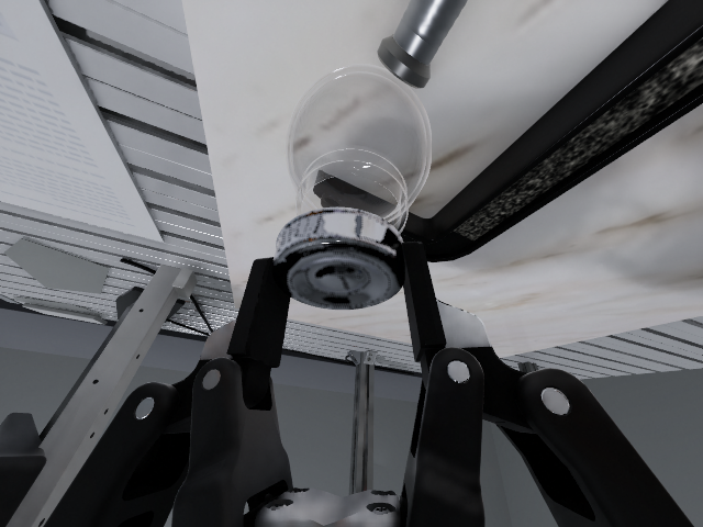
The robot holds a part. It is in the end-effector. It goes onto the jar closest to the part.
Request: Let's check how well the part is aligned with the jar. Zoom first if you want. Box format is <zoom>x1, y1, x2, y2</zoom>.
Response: <zoom>250, 120, 440, 310</zoom>
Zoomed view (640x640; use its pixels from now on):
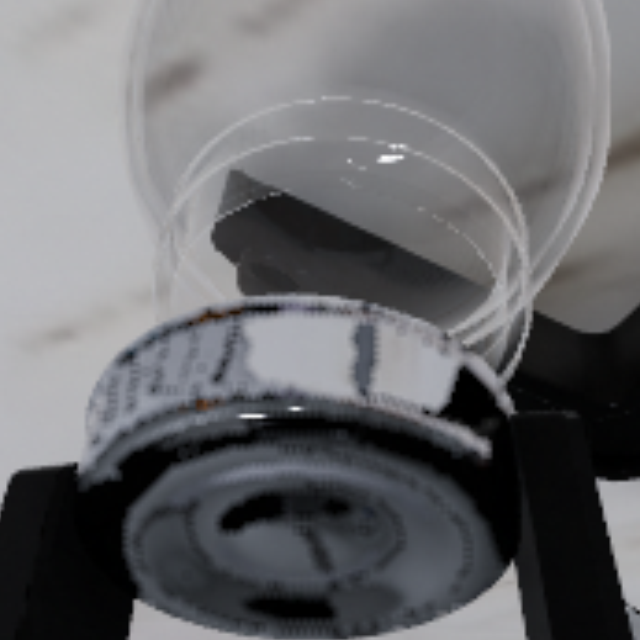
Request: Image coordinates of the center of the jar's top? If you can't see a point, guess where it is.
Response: (337, 340)
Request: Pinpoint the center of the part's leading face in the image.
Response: (304, 456)
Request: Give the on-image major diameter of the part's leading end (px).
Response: 431 px
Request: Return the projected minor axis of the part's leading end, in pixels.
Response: 268 px
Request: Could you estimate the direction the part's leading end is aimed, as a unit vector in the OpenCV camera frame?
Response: [0.01, -0.82, 0.58]
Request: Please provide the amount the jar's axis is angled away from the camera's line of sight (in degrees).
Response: 45.2 degrees
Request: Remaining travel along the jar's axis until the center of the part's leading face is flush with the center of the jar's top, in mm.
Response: 13.6 mm
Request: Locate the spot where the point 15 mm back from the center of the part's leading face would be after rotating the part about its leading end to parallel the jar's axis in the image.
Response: (289, 561)
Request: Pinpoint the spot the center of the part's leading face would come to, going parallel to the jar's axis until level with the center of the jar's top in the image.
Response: (315, 375)
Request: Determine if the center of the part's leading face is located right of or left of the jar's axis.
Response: left
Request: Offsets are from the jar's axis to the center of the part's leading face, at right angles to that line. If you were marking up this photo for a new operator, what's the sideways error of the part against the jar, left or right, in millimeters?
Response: Left, 2.2 mm
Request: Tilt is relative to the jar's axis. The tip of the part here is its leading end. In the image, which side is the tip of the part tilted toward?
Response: Left
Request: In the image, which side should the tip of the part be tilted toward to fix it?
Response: Right
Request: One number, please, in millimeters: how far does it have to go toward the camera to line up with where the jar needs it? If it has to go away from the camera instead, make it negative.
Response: +7.1 mm
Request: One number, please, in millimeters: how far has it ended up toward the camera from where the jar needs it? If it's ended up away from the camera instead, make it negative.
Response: -7.1 mm
